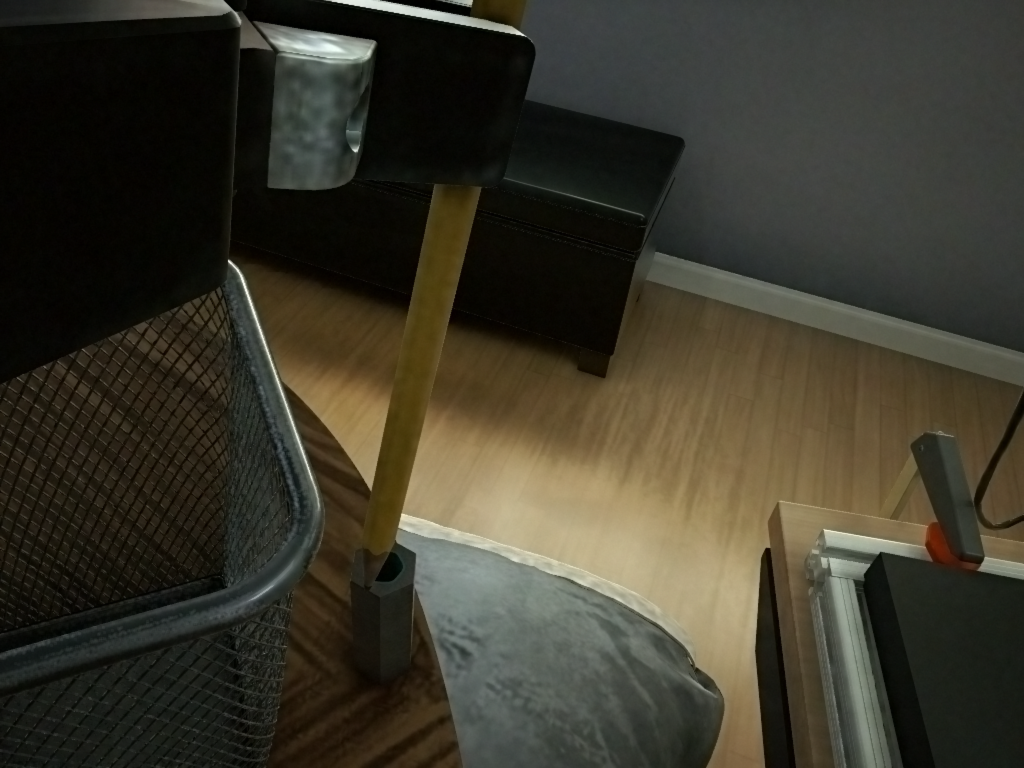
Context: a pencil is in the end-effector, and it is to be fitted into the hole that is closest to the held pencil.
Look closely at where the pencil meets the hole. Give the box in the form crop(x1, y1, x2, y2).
crop(310, 510, 460, 660)
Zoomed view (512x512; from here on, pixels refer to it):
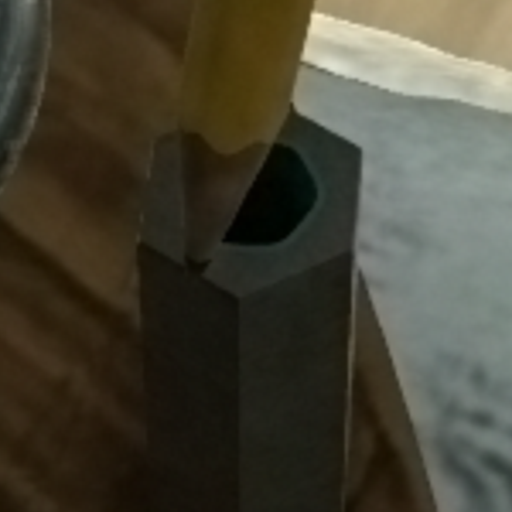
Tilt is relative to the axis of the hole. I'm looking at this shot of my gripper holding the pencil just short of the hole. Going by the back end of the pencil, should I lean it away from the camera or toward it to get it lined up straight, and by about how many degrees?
Toward the camera, 5°
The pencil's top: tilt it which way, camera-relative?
Toward the camera.
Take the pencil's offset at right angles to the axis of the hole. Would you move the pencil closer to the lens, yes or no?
No
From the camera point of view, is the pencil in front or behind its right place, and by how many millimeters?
In front, 7.3 mm
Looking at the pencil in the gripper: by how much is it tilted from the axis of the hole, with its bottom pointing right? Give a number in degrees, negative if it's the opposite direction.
-9
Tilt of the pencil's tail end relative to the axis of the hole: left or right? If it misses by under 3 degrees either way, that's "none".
Right
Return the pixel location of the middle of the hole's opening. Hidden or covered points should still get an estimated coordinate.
[252, 192]
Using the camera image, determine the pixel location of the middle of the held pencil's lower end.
[193, 275]
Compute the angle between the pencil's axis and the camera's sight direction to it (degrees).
38 degrees
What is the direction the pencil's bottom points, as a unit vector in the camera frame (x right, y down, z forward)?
[-0.25, 0.79, 0.56]
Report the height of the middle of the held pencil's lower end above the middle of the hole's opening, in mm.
1.1 mm
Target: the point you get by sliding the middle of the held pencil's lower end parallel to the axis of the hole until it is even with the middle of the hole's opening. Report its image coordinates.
[193, 284]
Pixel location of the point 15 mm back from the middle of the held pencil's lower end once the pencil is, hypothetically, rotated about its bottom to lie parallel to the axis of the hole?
[190, 150]
